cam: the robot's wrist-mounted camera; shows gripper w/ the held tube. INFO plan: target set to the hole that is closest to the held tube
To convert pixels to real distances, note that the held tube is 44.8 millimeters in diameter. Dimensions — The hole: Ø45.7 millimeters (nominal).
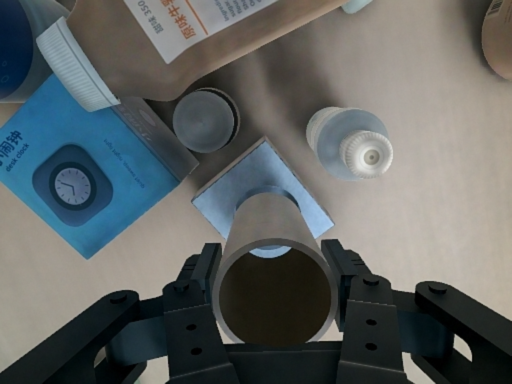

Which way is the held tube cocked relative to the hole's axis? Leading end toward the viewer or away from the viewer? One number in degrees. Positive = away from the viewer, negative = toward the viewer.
5.6

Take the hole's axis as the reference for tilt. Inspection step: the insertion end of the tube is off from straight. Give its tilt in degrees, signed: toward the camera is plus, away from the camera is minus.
-5.6°

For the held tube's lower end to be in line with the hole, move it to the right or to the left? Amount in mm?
0 mm

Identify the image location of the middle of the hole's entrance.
(267, 218)

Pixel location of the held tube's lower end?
(268, 227)

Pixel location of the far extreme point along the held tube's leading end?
(269, 261)

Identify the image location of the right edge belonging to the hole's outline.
(301, 216)

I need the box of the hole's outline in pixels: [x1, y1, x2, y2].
[233, 185, 301, 249]

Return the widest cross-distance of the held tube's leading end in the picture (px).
71 px

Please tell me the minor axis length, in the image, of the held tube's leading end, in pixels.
69 px

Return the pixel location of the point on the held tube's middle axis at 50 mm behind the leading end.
(270, 254)

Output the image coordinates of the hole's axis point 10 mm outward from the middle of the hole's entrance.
(267, 223)

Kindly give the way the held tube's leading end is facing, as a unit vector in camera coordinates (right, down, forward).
[0.01, -0.16, 0.99]

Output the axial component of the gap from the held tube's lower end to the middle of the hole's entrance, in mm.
15 mm

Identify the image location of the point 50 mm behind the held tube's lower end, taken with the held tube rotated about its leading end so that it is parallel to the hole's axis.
(270, 263)

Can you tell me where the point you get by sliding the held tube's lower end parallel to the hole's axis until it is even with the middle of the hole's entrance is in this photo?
(267, 219)

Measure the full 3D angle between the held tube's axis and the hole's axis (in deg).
5.7 degrees
